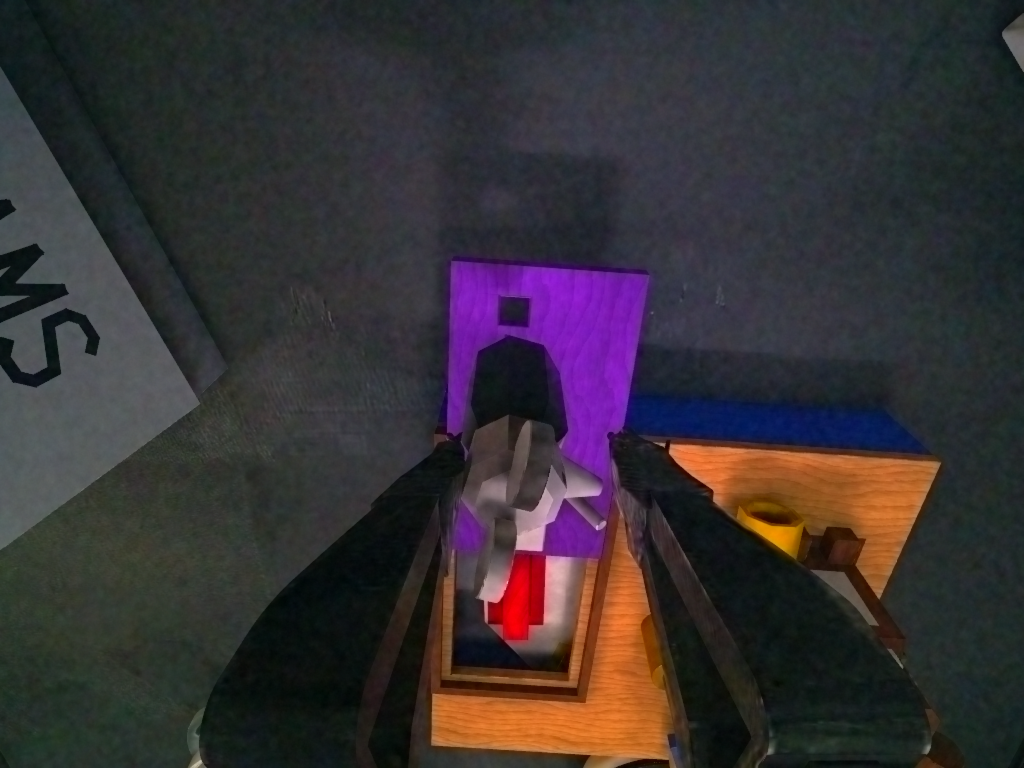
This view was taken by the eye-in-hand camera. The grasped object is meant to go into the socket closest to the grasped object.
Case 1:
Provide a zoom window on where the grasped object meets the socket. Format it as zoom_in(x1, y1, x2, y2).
zoom_in(450, 260, 580, 390)
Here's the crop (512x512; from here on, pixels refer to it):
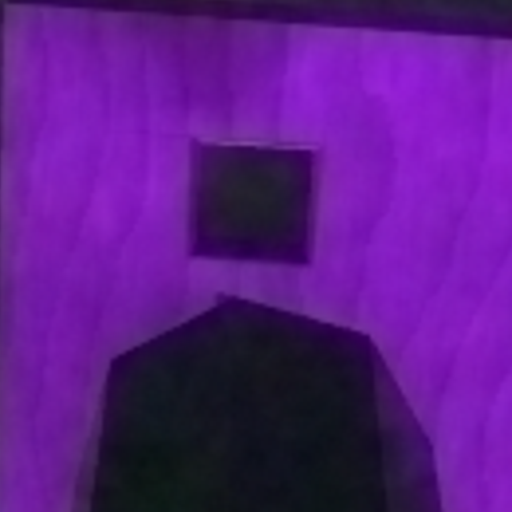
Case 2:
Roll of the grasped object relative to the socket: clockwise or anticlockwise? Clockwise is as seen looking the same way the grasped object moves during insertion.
clockwise
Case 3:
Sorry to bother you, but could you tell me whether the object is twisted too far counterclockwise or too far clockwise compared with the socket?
Clockwise
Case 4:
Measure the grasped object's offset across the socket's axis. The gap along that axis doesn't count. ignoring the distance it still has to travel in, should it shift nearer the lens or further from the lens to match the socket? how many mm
nearer the lens, 4 mm
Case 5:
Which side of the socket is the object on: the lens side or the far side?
the far side
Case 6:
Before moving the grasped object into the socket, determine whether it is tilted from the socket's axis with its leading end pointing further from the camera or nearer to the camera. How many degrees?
1° nearer
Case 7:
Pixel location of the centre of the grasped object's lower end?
(254, 339)
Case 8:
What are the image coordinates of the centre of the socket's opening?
(254, 205)
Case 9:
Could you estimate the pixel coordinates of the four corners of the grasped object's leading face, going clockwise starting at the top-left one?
(222, 286), (312, 310), (285, 392), (196, 368)
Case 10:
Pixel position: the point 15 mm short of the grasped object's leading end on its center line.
(253, 412)
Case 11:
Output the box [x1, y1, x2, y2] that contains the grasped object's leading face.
[196, 286, 312, 392]
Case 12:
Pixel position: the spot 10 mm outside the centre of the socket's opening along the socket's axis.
(252, 241)
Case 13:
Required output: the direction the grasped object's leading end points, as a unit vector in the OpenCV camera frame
[0.01, -0.45, 0.89]
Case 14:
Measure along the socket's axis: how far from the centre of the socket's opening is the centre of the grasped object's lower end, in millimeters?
25 mm
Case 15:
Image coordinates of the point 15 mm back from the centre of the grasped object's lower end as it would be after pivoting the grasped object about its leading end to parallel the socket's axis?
(251, 410)
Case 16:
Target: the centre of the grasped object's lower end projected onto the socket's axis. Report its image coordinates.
(250, 300)
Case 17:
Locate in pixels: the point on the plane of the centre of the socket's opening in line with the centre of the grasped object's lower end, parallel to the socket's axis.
(257, 240)
